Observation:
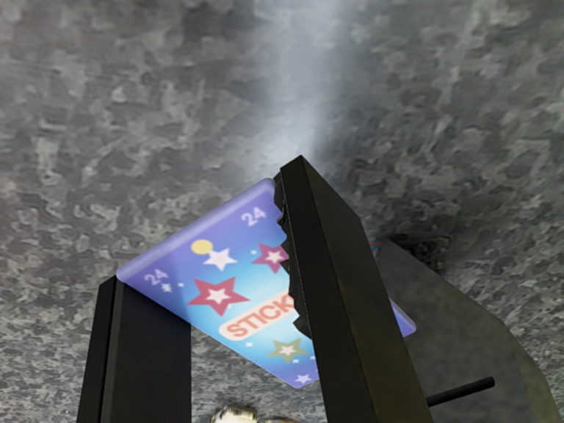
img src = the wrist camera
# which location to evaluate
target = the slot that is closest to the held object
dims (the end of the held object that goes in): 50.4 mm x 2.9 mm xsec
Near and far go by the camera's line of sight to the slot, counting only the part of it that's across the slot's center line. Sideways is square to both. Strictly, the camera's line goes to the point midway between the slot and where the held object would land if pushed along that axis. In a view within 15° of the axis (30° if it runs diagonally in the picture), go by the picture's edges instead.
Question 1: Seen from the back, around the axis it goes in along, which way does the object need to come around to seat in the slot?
Clockwise

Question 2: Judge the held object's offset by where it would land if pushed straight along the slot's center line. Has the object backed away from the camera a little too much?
Yes

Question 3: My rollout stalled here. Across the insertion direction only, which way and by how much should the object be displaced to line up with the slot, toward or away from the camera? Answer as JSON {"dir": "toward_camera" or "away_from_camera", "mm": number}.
{"dir": "toward_camera", "mm": 15.2}
